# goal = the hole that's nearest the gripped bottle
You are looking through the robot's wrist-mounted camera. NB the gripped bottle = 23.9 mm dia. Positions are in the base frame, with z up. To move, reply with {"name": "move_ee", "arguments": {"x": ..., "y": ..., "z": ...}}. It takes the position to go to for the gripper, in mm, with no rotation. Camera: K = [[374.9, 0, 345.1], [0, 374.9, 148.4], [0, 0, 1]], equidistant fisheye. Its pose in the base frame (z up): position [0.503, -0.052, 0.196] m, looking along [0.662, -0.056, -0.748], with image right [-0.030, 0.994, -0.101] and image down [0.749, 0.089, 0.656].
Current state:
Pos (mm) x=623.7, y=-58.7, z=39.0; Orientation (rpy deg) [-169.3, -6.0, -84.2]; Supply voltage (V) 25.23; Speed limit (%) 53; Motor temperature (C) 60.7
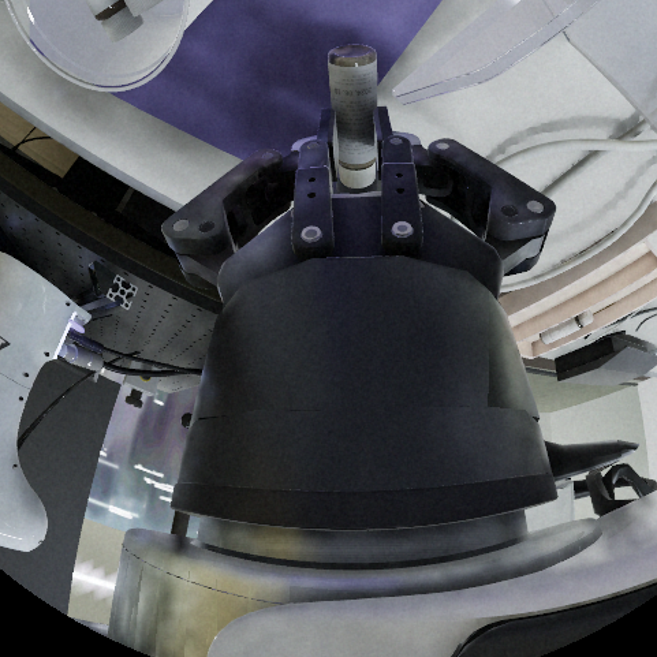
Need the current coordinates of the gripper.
x=623.7, y=-58.7, z=39.0
